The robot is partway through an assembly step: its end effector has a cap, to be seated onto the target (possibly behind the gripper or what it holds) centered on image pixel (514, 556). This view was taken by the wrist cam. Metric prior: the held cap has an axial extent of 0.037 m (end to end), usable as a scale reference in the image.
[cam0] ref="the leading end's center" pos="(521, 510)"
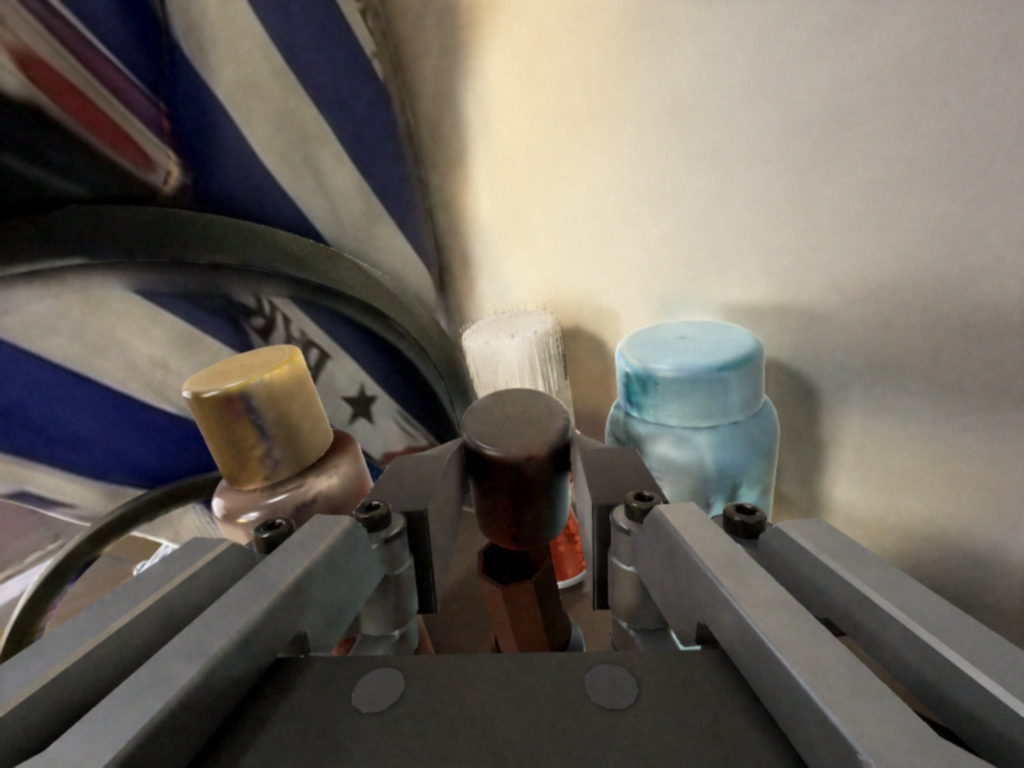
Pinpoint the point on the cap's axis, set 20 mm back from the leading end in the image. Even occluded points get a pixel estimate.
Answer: (517, 463)
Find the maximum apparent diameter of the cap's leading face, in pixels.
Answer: 94
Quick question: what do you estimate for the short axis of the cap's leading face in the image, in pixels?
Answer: 74
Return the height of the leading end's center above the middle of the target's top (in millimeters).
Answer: 10.0
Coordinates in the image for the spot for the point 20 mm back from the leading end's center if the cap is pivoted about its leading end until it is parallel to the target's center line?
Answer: (509, 456)
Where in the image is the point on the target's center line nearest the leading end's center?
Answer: (507, 530)
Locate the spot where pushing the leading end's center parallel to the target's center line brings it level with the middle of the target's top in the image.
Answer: (527, 534)
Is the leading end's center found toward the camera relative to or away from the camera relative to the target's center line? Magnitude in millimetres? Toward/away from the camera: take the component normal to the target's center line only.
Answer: 7.4 mm away
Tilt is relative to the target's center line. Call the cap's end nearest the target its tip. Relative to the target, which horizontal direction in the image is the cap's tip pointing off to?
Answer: Left
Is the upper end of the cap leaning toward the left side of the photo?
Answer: No
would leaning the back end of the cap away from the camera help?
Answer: yes
